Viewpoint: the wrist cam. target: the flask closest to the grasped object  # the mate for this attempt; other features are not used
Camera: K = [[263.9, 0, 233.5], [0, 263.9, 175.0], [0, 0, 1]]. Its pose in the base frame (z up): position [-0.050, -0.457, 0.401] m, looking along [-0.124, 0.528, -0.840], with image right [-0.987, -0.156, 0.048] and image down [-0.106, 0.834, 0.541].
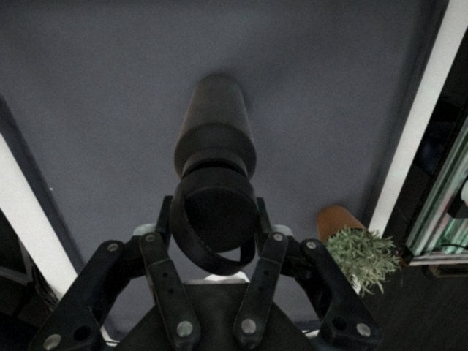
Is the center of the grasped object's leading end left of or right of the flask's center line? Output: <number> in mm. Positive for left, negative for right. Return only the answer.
-0.4
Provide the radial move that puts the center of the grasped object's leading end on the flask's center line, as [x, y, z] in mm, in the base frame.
[0.7, -3.4, 0.0]
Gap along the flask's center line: 13.3 mm
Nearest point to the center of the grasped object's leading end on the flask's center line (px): (214, 197)
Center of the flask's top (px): (214, 187)
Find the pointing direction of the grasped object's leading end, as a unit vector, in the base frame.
[0.01, 0.00, -1.00]
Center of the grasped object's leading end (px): (215, 201)
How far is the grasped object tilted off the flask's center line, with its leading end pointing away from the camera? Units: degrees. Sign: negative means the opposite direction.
0
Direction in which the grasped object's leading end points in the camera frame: [-0.06, -0.54, 0.84]
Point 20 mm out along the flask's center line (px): (214, 203)
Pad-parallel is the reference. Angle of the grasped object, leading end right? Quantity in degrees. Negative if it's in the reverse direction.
0
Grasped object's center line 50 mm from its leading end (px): (215, 256)
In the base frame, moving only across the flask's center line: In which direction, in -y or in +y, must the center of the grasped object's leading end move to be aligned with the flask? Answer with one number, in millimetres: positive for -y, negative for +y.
3.4
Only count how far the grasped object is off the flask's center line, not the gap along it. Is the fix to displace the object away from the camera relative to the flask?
No
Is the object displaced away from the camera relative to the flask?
Yes
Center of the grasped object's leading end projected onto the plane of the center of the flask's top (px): (215, 190)
